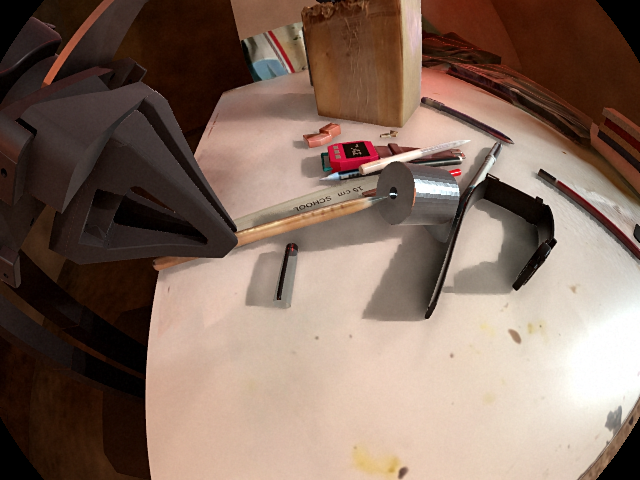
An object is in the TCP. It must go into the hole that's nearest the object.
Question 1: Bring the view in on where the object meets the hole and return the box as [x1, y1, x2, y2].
[310, 150, 410, 250]
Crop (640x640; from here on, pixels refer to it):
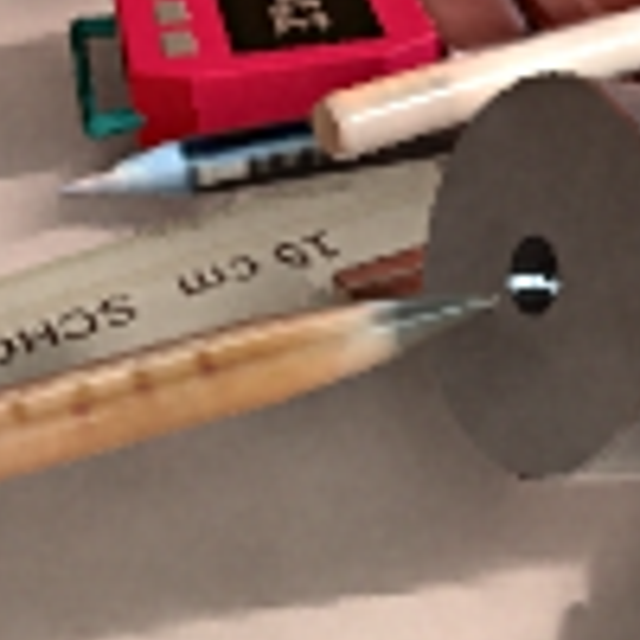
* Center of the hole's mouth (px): (533, 275)
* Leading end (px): (494, 299)
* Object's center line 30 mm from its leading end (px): (171, 385)
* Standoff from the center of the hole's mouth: 3 mm
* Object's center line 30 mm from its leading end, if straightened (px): (183, 288)
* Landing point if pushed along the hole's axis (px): (520, 301)
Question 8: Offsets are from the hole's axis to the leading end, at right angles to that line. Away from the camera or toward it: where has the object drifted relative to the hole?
Away from it
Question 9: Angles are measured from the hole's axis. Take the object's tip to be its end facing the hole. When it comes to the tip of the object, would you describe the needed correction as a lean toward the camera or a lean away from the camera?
Away
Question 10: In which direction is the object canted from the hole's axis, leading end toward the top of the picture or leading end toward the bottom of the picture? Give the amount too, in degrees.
Up, 15.6°
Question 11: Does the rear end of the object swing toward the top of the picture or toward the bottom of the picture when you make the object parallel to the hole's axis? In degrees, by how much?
Up, 15.6°
